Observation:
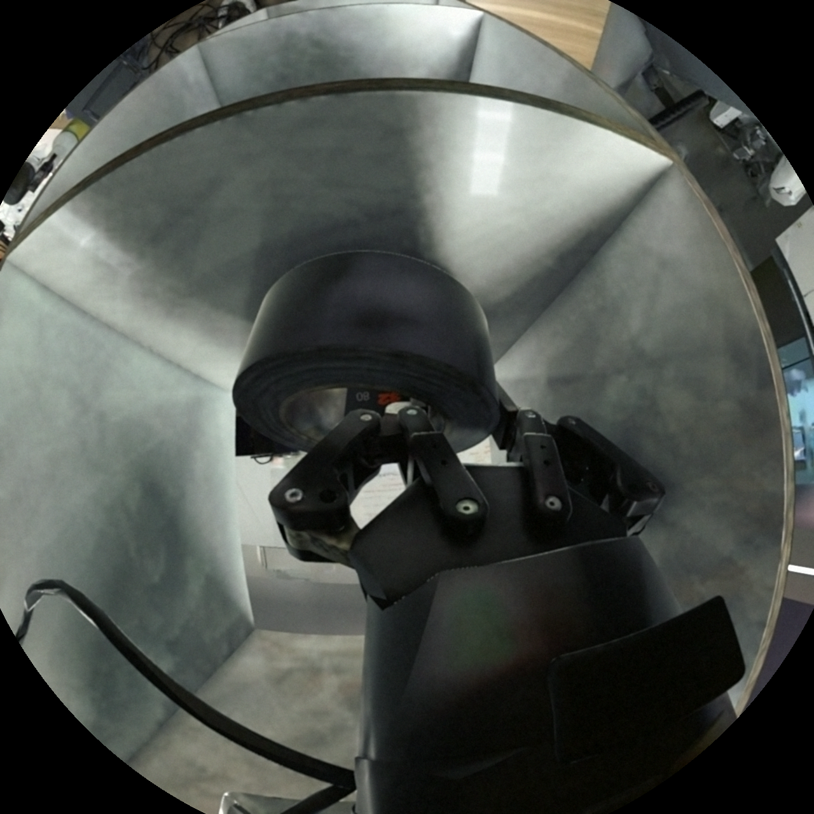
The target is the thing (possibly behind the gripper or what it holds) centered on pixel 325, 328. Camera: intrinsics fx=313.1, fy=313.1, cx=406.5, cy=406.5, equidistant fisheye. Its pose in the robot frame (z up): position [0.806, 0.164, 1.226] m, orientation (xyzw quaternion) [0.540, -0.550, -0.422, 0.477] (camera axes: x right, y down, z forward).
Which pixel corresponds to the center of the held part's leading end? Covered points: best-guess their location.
(371, 344)
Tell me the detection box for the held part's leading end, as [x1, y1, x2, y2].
[259, 250, 488, 398]
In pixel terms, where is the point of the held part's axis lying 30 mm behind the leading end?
(366, 391)
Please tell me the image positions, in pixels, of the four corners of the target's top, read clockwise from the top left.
(5, 258), (676, 160), (482, 378), (236, 395)
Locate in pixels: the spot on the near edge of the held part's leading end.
(387, 251)
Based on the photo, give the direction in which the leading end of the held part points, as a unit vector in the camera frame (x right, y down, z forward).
[0.02, -0.90, 0.44]
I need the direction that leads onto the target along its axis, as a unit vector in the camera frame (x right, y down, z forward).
[-0.07, -0.98, 0.19]
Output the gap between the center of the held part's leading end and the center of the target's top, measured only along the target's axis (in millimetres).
22.7 mm
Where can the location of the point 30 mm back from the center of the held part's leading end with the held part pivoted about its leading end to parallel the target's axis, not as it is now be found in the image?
(373, 397)
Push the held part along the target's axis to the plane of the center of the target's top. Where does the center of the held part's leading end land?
(370, 309)
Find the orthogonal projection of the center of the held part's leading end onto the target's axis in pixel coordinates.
(325, 360)
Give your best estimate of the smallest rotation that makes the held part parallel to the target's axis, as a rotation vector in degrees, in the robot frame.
[6, -15, 0]
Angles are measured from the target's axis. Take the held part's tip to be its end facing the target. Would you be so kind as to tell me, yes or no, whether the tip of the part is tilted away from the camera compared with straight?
Yes
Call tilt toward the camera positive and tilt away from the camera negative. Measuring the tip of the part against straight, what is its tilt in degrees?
-14°
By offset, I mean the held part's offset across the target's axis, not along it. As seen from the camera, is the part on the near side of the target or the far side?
near
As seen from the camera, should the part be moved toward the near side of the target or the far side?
far
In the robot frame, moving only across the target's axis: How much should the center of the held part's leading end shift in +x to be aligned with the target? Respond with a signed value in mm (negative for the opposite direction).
-20.5
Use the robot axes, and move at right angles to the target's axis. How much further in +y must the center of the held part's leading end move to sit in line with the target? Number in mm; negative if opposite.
30.6
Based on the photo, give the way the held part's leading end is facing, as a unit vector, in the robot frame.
[-0.26, -0.10, -0.96]
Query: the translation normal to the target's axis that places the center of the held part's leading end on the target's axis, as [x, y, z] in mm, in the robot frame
[-20.5, 30.6, 0.0]
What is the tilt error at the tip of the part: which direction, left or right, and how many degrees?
Right, 8°
